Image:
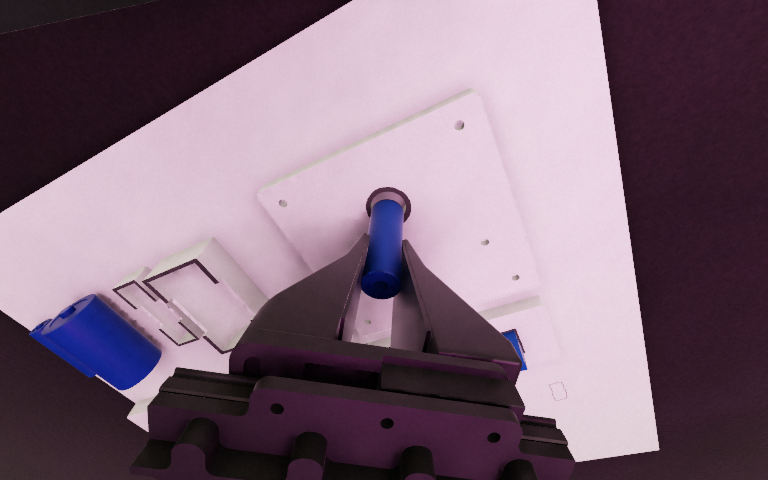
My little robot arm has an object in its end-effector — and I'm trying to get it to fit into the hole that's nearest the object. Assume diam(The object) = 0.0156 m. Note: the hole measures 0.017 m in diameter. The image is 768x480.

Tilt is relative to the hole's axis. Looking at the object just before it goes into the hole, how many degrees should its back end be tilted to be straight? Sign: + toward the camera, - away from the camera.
+4.2°
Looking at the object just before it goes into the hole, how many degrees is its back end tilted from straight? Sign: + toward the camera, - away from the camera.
-4.2°
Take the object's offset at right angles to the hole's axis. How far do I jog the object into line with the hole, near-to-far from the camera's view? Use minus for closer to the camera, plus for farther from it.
-2 mm
